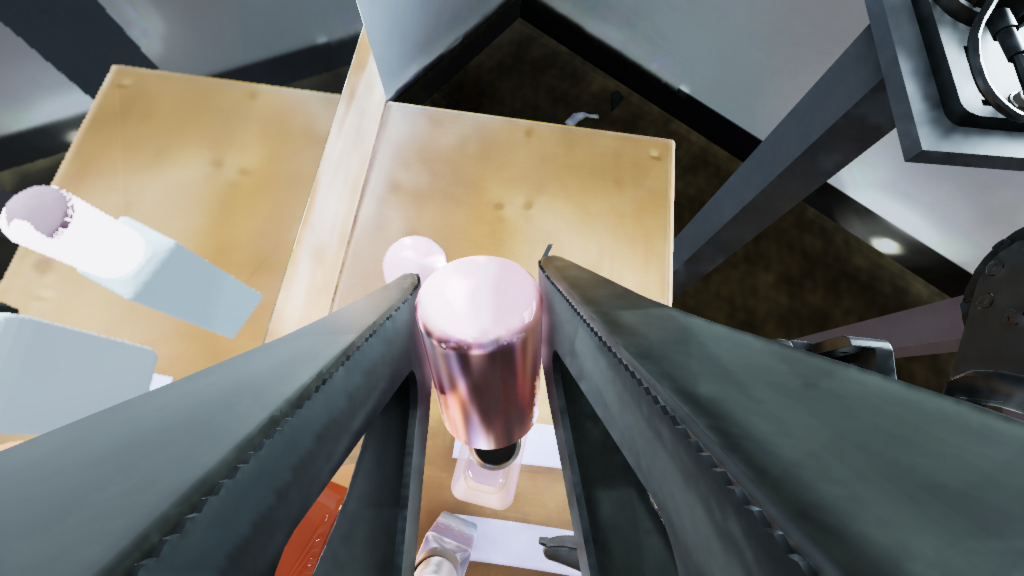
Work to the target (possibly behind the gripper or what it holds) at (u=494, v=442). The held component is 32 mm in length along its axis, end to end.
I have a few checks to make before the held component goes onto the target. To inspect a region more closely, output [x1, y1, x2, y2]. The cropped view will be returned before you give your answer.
[300, 240, 620, 560]
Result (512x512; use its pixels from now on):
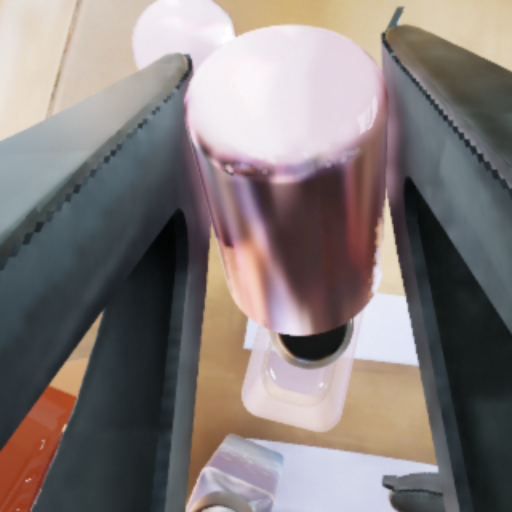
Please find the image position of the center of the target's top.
[311, 324]
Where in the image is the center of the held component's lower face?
[304, 261]
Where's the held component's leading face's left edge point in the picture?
[226, 264]
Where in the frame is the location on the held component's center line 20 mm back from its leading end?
[292, 156]
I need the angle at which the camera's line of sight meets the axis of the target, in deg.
0
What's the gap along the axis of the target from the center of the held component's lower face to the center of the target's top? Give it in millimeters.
Can't tell exactly when looking along the axis: probably 22 to 36 mm. A look from the side would settle it.
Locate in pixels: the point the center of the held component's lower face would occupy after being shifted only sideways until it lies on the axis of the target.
[313, 325]
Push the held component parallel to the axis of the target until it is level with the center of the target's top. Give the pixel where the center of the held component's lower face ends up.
[304, 277]
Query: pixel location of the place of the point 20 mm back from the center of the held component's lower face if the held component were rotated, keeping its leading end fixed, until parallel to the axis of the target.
[304, 245]
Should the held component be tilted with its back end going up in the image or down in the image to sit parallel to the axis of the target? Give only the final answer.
down
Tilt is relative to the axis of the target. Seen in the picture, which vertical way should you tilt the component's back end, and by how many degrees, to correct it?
Down, 27°
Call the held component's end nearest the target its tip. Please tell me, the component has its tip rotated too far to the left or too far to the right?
Too far to the right.
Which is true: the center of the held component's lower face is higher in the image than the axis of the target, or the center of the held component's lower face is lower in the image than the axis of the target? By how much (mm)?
7.2 mm higher
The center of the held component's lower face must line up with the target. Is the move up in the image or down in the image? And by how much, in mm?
7.2 mm down
